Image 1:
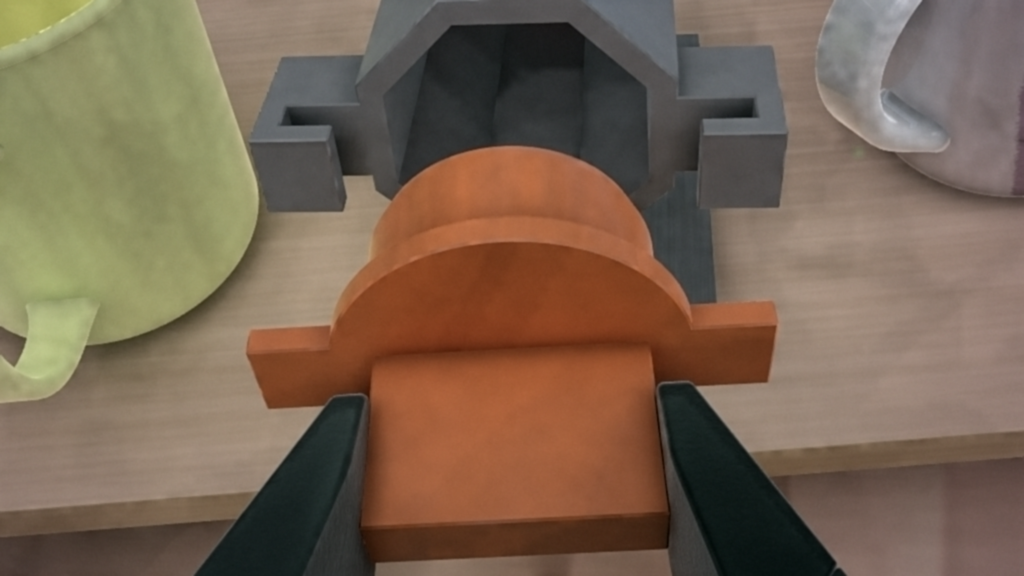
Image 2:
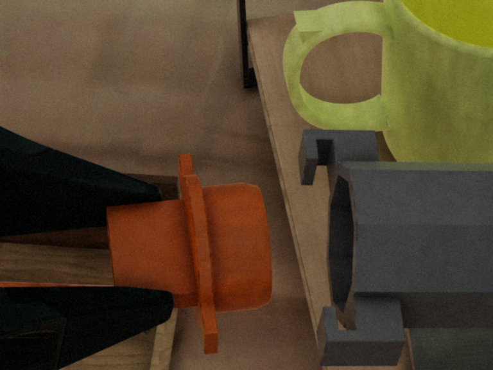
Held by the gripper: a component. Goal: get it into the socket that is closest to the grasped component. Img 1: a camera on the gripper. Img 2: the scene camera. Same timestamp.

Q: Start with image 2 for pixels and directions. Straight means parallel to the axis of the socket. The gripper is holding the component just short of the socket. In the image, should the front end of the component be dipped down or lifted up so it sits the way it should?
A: down
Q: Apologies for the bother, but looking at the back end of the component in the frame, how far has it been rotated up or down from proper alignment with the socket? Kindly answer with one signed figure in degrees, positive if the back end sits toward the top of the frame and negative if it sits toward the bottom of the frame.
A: -6°
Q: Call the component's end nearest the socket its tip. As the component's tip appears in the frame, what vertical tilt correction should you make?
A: Tip tilted down
